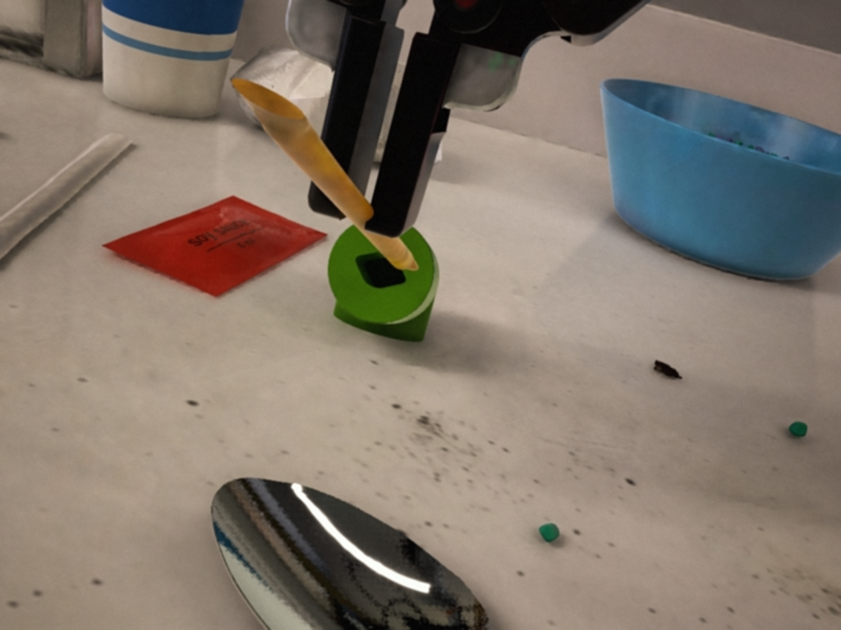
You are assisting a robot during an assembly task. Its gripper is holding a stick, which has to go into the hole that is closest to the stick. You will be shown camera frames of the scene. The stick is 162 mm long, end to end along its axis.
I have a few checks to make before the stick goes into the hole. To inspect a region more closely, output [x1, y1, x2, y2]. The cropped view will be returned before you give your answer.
[340, 160, 540, 360]
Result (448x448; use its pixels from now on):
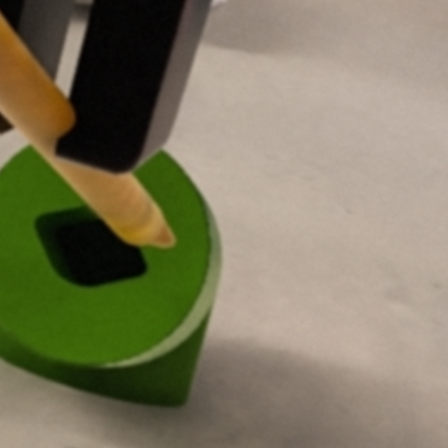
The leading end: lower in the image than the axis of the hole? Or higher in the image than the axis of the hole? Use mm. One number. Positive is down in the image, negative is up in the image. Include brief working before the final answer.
Leading end at (144, 227), hole at (90, 245)
Gap along the axis ≈ 14.1 mm
Pushed straight in, it lands at (153, 235)
Its miss has a component of 9.7 px up in the image
Scale that way ≈ 7.27 px/mm
Offset = 9.7 / 7.27 = 1.3 mm
So: -1.3
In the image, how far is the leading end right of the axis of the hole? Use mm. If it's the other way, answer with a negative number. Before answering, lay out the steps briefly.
Leading end at (144, 227), hole at (90, 245)
Gap along the axis ≈ 14.1 mm
Pushed straight in, it lands at (153, 235)
Its miss has a component of 63.5 px right
Scale that way ≈ 7.24 px/mm
Offset = 63.5 / 7.24 = 8.8 mm
So: 8.8
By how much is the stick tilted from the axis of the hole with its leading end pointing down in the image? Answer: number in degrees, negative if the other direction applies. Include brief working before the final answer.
Leading end at (144, 227)
50 mm back along its center line: (99, 176)
If it were straight, that would be at (98, 191)
The difference has a component of 15.5 px up in the image
At about 9.52 px/mm, that's 15.5 / 9.52 = 1.6 mm
Its tail end leans asin(1.6 / 50) = 2° that way, so its leading end points down in the image
So: 2
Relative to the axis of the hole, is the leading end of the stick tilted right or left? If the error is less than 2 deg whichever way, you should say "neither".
neither
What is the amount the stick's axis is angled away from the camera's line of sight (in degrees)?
8 deg
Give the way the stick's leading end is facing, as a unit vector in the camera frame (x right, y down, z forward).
[0.08, 0.05, 1.00]
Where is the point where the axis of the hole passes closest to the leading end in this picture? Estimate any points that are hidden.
(77, 238)
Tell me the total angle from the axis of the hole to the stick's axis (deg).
2 deg
